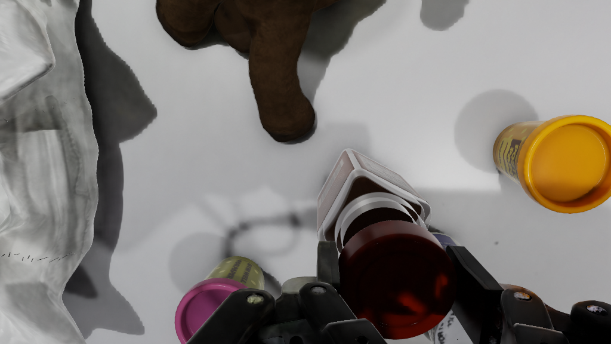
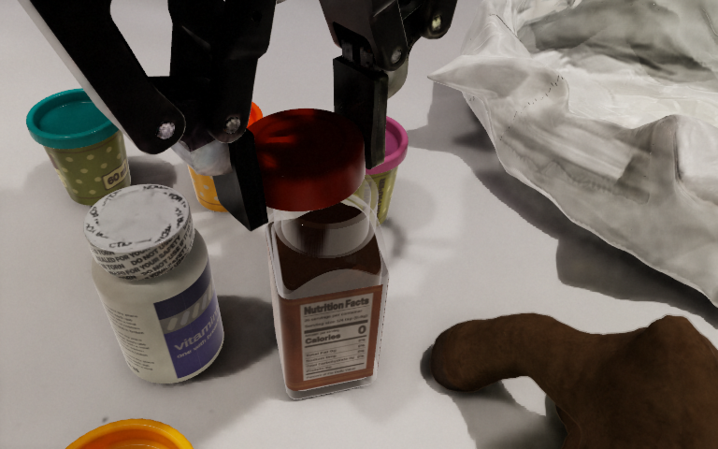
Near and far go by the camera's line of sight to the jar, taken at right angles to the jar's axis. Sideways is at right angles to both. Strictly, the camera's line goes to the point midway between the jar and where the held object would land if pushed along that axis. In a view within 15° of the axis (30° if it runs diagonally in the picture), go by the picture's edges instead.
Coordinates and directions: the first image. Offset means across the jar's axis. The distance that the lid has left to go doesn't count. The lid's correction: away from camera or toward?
Toward the camera.
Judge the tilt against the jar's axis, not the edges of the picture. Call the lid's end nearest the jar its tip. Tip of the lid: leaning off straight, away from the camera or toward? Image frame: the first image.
Toward
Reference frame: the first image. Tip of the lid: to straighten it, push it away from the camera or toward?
Away
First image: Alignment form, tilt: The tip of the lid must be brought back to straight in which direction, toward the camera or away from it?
The tip must be brought back 5° away from the camera.
